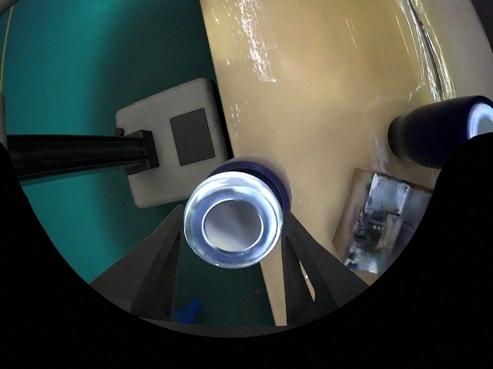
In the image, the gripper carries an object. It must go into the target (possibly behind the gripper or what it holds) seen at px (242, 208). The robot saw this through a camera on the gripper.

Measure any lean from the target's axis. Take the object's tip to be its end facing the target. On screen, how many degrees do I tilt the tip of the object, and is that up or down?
6°, down
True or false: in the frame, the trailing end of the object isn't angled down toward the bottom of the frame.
False
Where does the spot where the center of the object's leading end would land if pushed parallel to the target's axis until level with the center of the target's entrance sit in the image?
(240, 207)
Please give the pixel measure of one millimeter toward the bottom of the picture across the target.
1.3
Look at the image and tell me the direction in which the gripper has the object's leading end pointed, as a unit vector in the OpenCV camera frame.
[-0.06, -0.25, 0.97]
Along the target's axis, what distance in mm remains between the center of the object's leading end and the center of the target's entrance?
Can't tell exactly from this far: about 15 to 34 mm. A closer look would settle it.
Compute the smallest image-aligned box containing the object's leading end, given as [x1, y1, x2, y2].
[186, 172, 279, 257]
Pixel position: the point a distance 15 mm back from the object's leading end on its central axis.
(233, 227)
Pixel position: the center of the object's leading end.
(233, 217)
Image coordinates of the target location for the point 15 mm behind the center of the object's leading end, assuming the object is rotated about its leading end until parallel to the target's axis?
(228, 225)
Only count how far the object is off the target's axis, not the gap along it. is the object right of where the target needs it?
no
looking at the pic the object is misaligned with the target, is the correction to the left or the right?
to the right
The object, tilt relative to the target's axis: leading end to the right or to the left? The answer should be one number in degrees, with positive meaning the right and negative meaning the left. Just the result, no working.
-11
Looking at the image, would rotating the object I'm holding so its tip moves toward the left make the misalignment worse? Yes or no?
Yes
